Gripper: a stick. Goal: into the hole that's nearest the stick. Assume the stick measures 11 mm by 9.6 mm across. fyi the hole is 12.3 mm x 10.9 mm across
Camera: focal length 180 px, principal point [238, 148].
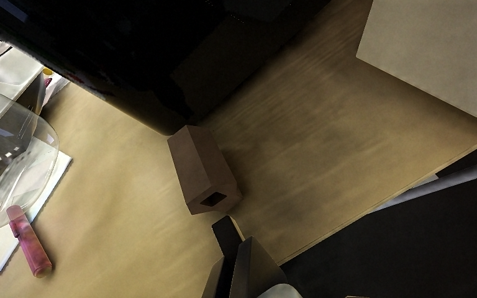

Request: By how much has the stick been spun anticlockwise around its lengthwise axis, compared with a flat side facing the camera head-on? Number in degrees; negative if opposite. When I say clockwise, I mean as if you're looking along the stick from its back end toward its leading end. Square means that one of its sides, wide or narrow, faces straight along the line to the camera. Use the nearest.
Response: 11

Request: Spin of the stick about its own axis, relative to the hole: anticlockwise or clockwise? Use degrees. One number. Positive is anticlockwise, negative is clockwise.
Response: -13

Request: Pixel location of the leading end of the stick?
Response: [222, 222]

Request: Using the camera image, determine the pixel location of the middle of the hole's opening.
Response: [213, 199]

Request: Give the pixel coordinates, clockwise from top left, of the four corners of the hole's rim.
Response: [198, 203], [215, 191], [227, 196], [212, 206]

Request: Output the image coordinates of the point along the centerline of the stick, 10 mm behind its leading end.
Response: [232, 242]

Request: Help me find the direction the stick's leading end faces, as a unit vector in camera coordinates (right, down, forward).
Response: [-0.48, -0.64, 0.60]

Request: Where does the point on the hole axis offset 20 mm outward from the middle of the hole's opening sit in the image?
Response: [229, 237]

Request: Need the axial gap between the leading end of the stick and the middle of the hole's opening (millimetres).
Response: 12.2 mm

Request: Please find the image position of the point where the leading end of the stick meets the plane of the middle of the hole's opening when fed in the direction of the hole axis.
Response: [213, 199]

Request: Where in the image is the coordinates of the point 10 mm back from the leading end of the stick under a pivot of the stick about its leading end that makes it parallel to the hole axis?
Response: [231, 243]

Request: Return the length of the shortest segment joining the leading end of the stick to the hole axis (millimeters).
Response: 0.1 mm
